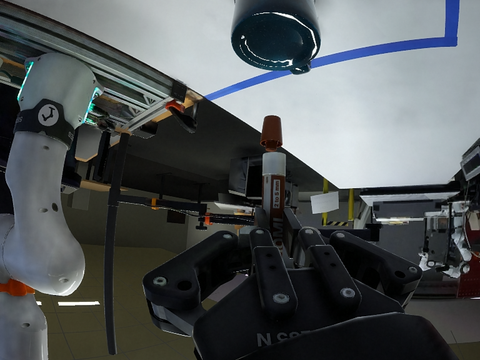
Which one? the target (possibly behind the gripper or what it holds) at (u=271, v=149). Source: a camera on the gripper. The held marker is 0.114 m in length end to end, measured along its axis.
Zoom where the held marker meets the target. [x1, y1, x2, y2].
[210, 110, 310, 210]
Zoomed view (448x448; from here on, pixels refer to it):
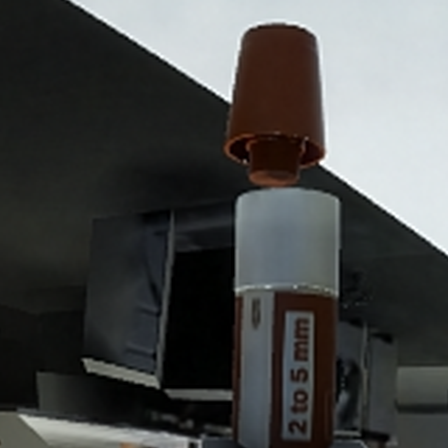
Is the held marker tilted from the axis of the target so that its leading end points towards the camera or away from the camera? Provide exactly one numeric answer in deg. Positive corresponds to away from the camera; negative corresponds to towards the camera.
-4
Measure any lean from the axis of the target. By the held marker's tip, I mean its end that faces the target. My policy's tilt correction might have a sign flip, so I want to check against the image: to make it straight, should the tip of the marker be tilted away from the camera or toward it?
The tip should be tilted away from the camera.
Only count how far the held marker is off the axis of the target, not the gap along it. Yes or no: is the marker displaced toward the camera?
Yes
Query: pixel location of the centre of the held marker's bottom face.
(288, 200)
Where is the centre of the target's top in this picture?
(273, 178)
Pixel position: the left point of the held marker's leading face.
(236, 199)
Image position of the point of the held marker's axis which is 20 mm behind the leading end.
(286, 314)
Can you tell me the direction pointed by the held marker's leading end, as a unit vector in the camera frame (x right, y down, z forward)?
[0.04, -0.99, 0.13]
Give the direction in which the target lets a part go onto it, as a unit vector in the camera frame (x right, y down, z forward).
[0.08, -0.98, 0.19]
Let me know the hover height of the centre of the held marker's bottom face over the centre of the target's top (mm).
5.9
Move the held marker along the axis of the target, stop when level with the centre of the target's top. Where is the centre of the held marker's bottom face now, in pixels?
(289, 168)
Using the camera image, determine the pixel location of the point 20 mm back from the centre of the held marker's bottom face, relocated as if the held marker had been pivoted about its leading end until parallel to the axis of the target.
(282, 313)
